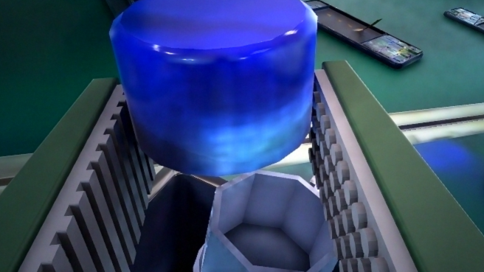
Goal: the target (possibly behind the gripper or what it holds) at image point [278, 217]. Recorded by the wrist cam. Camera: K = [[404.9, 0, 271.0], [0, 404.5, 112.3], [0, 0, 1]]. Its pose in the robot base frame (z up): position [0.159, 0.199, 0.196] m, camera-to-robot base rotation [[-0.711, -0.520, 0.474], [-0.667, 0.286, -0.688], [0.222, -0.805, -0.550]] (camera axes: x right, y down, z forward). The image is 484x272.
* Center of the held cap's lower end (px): [224, 116]

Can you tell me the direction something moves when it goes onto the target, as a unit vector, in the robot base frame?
[0.00, 0.00, -1.00]
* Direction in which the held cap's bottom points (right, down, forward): [0.01, 0.82, 0.57]

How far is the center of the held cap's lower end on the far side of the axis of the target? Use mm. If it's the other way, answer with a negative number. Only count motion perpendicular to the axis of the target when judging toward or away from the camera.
6.5

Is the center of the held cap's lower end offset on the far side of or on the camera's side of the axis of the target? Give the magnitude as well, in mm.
6.5 mm to the far side
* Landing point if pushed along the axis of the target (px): [212, 176]
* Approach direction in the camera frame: [-0.22, 0.80, 0.55]

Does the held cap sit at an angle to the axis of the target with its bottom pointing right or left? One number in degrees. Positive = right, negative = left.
13

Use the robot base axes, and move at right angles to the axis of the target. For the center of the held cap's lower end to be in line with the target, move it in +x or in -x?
-x
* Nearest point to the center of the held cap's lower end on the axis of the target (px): [299, 157]

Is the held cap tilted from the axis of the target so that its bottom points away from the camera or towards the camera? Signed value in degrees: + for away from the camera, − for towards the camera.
2

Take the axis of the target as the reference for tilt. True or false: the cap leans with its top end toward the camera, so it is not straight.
True
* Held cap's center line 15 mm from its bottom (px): [218, 46]

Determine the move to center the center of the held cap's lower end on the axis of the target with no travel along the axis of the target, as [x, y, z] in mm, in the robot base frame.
[-16.6, -3.8, 0.0]
